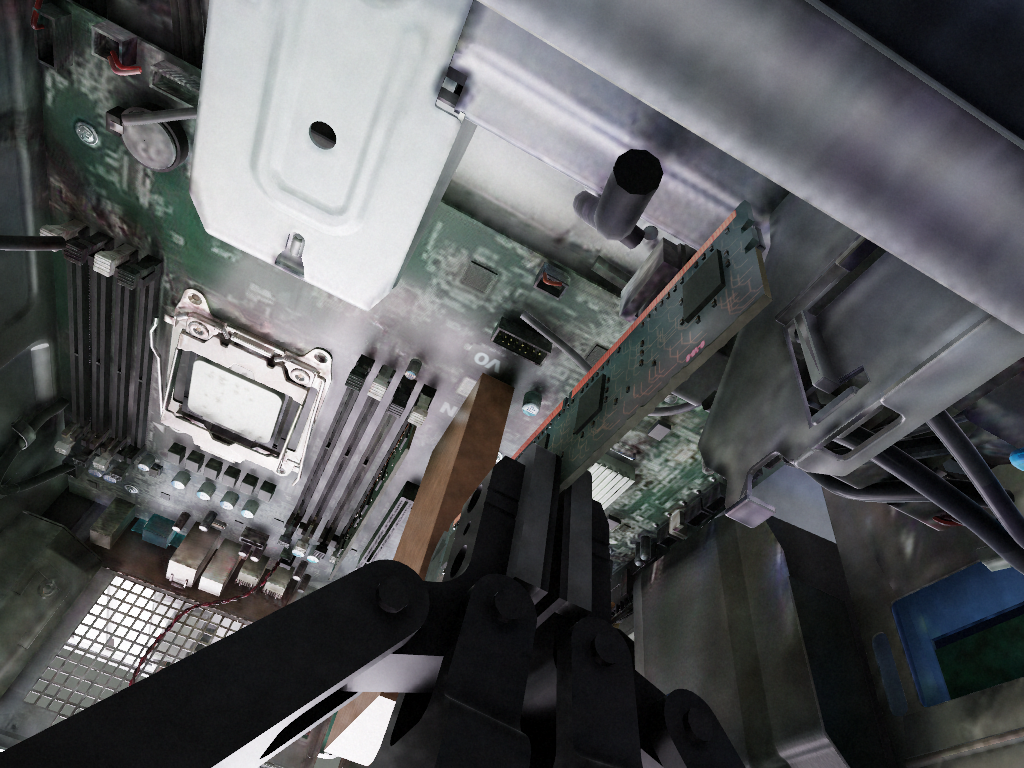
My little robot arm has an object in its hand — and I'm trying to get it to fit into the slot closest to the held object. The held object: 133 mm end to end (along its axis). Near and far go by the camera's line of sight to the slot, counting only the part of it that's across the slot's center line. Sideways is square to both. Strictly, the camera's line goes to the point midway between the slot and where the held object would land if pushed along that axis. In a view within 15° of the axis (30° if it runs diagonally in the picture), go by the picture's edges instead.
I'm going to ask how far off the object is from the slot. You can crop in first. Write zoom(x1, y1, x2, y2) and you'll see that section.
zoom(300, 350, 710, 760)
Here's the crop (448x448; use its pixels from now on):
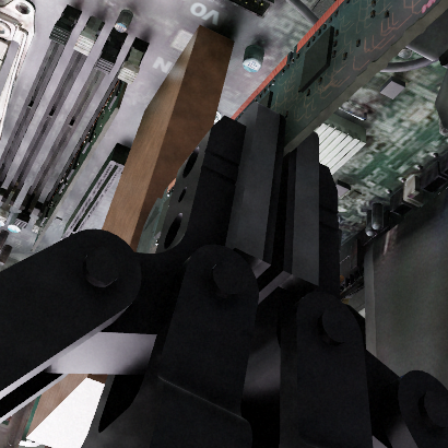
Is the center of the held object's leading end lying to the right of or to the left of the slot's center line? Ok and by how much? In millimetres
left, 1.8 mm
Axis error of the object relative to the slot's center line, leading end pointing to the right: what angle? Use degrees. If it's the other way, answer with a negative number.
-2
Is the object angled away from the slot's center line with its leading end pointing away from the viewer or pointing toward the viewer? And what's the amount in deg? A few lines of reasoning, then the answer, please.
Leading end at [152, 236]
50 mm back along its center line: [236, 151]
If it were straight, that would be at [231, 143]
The difference has a component of 3.3 px toward the viewer
At about 3.21 px/mm, that's 3.3 / 3.21 = 1.0 mm
Its back end leans asin(1.0 / 50) = 1° that way, so its leading end points away from the viewer
Final answer: away, 1 deg
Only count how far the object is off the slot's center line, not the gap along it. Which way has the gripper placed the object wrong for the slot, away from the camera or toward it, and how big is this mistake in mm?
Away from the camera, 2.0 mm.
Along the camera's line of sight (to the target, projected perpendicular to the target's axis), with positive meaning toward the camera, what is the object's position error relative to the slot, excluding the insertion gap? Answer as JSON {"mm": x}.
{"mm": -2.0}
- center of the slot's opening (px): [145, 255]
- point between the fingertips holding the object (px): [259, 166]
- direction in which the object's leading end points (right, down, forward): [-0.46, 0.59, 0.66]
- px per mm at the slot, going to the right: 3.6
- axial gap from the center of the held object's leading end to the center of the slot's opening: 6.4 mm
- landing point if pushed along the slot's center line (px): [144, 246]
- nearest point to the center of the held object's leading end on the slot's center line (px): [153, 246]
